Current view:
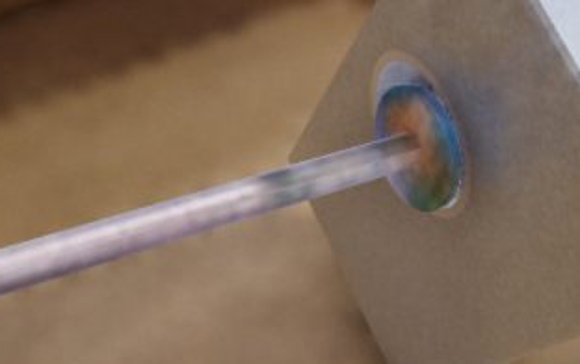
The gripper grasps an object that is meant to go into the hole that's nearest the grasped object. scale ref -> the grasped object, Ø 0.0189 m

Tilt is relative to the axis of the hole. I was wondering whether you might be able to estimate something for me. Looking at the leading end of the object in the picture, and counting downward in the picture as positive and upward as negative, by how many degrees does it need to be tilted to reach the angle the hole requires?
-4.5°

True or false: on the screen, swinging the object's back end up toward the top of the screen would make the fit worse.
True

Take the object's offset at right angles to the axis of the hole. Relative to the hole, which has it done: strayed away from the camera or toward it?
toward

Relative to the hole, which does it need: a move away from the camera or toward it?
away

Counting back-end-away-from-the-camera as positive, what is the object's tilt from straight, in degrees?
-7.4 degrees

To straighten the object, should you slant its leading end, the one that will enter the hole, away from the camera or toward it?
toward
